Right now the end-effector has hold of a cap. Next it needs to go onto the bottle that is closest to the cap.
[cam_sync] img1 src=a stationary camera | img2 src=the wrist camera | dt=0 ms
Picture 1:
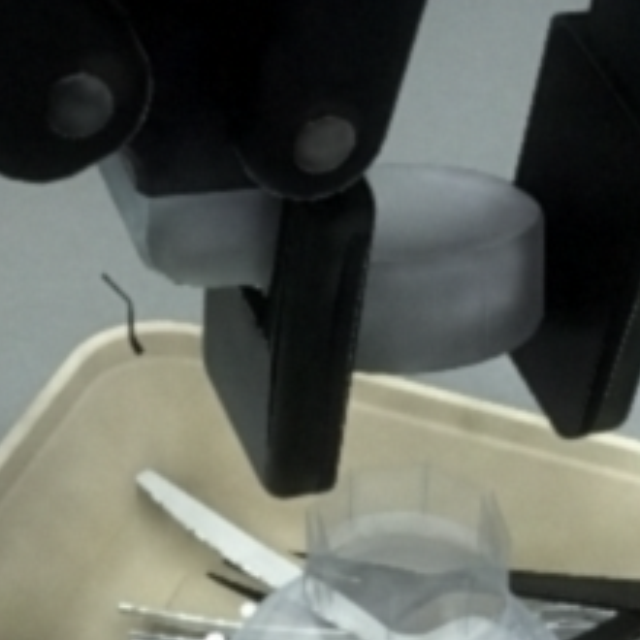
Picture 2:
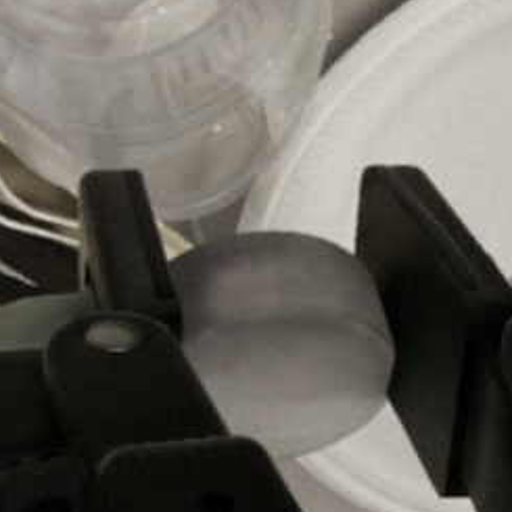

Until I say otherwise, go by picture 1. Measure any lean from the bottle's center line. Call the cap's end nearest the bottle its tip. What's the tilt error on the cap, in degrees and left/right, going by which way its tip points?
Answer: 6° right
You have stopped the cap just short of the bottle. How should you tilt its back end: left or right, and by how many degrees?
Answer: Right, 6°
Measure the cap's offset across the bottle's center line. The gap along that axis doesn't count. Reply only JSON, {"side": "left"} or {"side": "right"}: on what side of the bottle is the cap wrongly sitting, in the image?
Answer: {"side": "left"}
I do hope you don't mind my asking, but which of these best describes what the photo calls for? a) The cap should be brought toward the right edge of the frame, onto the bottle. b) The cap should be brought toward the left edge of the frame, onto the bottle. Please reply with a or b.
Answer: a
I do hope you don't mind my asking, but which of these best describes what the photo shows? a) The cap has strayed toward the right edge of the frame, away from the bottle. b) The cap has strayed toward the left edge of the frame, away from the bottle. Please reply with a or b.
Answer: b
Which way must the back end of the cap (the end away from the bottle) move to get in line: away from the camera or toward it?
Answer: Toward it
